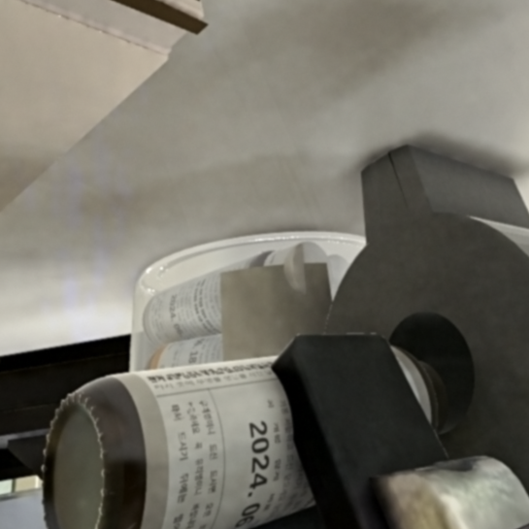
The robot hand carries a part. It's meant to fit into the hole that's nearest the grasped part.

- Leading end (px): (417, 399)
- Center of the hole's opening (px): (426, 371)
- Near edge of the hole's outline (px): (473, 364)
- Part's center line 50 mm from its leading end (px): (210, 447)
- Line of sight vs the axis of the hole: 39°
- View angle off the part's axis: 40°
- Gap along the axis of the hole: 3.3 mm
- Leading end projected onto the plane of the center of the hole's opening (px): (427, 398)
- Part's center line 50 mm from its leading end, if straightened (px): (209, 431)

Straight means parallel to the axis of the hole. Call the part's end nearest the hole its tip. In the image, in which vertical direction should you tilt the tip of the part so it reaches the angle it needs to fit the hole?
Down

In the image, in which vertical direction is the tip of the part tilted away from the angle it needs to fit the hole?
Up
